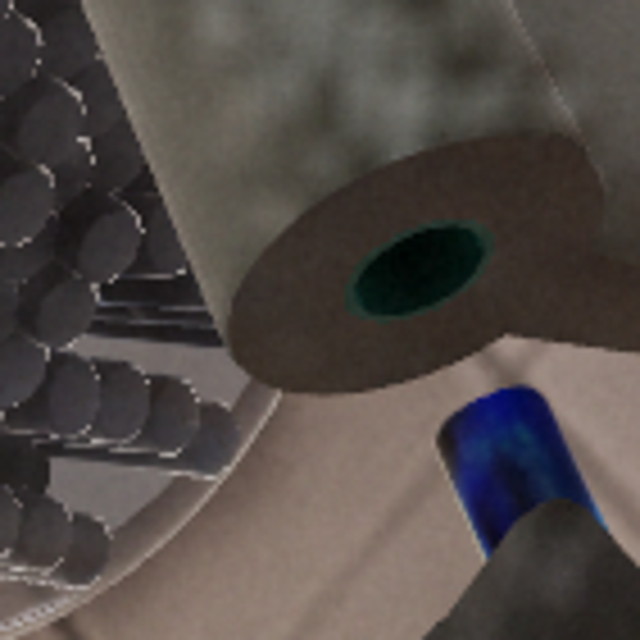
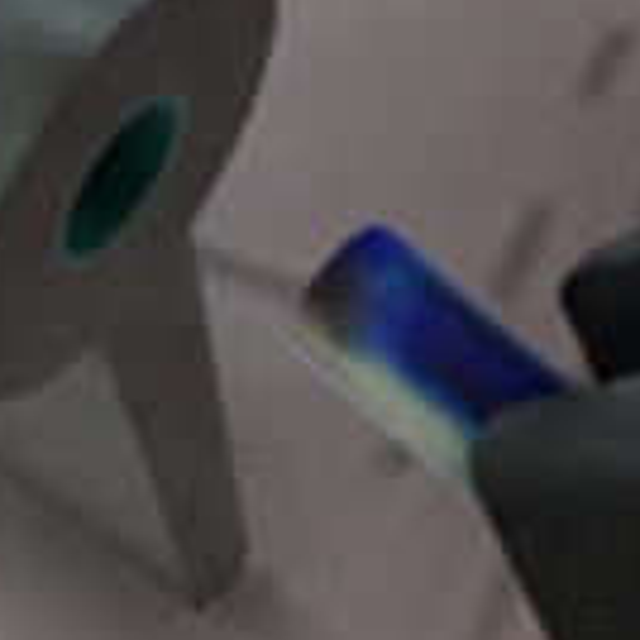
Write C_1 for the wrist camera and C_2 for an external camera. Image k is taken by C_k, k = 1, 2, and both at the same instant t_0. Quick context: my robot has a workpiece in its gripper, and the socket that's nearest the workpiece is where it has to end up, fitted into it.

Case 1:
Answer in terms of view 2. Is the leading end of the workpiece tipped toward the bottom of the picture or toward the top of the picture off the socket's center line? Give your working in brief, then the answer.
Leading end at [327, 276]
10 mm back along its center line: [486, 410]
If it were straight, that would be at [499, 387]
The difference has a component of 26.3 px toward the bottom of the picture
At about 21.18 px/mm, that's 26.3 / 21.18 = 1.2 mm
Its tail end leans asin(1.2 / 10) = 7° that way, so its leading end points toward the top of the picture
So: Up
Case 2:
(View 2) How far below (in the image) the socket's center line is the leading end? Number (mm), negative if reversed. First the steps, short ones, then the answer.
Leading end at [327, 276], socket at [120, 179]
Gap along the axis ≈ 12.1 mm
Pushed straight in, it lands at [129, 148]
Its miss has a component of 30.2 px toward the top of the picture
Scale that way ≈ 20.28 px/mm
Offset = 30.2 / 20.28 = 1.5 mm
So: -1.5
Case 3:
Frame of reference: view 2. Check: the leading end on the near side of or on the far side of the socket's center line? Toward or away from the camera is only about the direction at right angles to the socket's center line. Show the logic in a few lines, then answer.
View 2: leading end at [327, 276], socket at [120, 179]
View 1: leading end at [485, 411], socket at [419, 271]
Let g be the gap along the axis, d the offset away from view 2's camera, and s the offset downward in view 2
s ≈ -1.5 mm
In view 2 it looks 10.9 mm out along the axis: 0.94 g + 0.34 d = 10.9
In view 1 it looks -0.1 mm across the axis (right is positive): 0.78 d - 0.63 s = -0.1
Solving: g = 12.1 mm, d = -1.3 mm
So: Near side
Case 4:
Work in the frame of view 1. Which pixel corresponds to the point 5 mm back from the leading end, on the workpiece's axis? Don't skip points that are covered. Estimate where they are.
[518, 484]
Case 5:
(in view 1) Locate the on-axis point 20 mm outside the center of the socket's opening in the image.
[543, 532]
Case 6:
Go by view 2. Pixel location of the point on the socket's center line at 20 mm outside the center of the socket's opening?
[452, 393]
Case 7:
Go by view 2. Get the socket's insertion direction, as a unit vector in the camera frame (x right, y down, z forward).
[-0.79, -0.50, 0.35]
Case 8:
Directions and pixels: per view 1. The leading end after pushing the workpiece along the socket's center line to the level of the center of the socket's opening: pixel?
[411, 257]
